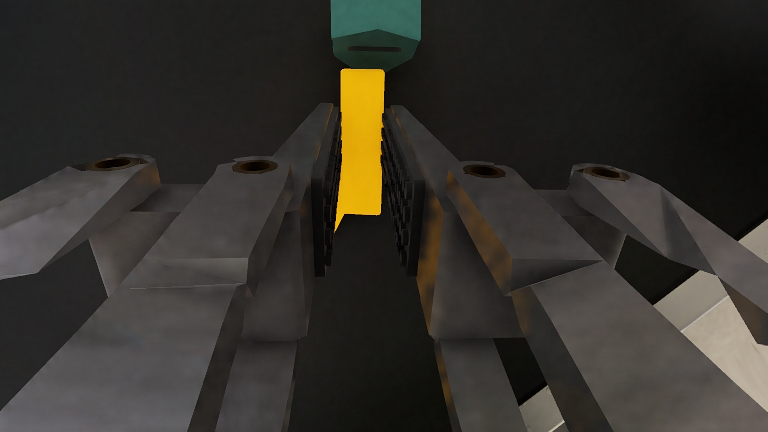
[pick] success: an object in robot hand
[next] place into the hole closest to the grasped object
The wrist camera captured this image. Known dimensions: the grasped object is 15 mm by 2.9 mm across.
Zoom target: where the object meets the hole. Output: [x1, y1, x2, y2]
[230, 0, 470, 240]
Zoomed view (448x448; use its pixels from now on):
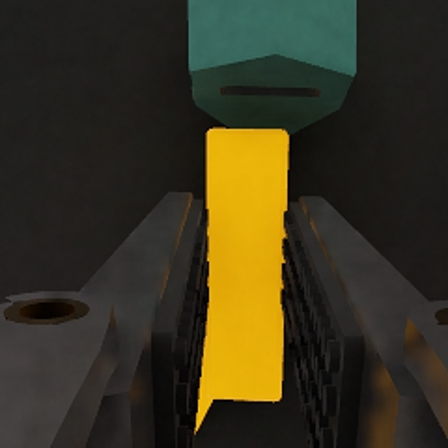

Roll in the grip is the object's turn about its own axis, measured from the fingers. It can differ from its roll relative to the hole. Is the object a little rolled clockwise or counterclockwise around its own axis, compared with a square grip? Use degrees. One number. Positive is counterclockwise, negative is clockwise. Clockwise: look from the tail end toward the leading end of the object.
9.4

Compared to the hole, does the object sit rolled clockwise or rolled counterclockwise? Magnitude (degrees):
counterclockwise, 9.4 degrees

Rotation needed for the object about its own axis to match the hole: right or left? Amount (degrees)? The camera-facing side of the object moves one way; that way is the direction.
right, 9.4 degrees

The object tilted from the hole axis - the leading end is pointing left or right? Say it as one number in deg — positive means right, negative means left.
1.3

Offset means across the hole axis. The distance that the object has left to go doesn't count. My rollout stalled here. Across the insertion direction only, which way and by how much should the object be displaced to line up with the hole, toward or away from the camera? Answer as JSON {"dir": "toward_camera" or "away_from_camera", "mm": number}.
{"dir": "toward_camera", "mm": 7}

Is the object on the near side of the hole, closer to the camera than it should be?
No

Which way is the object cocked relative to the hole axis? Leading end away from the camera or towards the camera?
towards

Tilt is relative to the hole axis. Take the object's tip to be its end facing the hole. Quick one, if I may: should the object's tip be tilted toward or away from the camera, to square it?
Away

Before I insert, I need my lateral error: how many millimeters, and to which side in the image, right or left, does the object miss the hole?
4 mm, left
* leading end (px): [247, 129]
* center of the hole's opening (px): [270, 91]
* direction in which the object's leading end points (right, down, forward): [0.03, -0.97, -0.23]
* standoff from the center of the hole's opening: 4 mm
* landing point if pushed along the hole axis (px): [247, 104]
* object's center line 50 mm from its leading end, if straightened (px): [248, 400]
